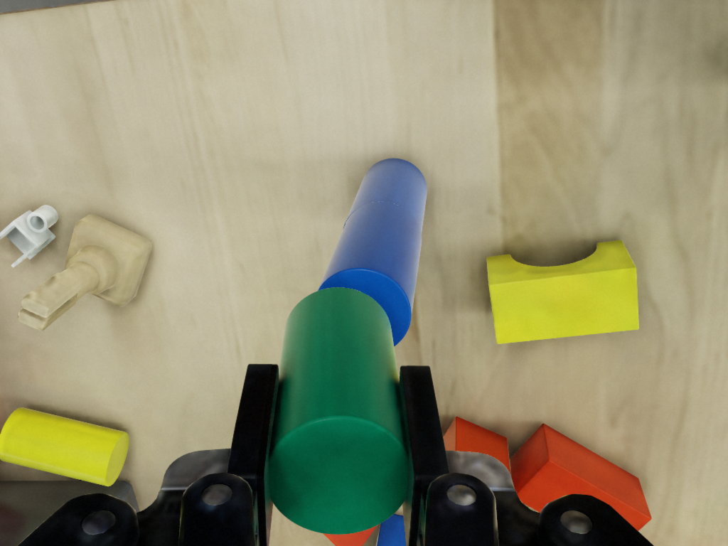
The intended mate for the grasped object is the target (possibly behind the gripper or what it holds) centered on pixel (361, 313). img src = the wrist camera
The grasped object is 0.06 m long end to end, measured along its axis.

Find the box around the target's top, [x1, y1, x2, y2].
[313, 269, 410, 356]
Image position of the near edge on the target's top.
[374, 270]
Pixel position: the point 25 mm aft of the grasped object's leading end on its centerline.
[338, 384]
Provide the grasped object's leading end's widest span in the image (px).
107 px
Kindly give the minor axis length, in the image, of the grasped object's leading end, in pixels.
94 px
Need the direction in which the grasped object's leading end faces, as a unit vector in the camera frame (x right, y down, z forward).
[-0.04, -0.40, 0.92]
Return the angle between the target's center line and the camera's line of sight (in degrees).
29°
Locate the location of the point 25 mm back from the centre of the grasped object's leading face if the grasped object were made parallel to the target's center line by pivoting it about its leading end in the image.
[322, 386]
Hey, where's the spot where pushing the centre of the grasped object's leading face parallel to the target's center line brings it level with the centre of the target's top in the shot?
[347, 306]
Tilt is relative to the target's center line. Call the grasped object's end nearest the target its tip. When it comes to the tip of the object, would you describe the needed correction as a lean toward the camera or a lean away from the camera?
Toward
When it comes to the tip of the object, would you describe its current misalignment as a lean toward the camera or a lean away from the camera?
Away
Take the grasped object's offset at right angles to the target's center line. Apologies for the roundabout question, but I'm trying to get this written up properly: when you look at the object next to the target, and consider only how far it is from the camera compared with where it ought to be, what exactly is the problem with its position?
It's too close to the camera
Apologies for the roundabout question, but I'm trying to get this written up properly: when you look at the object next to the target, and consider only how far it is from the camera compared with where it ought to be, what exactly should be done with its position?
Move it farther from the camera
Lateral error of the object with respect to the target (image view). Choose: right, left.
Left
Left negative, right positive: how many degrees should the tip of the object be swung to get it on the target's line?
8°
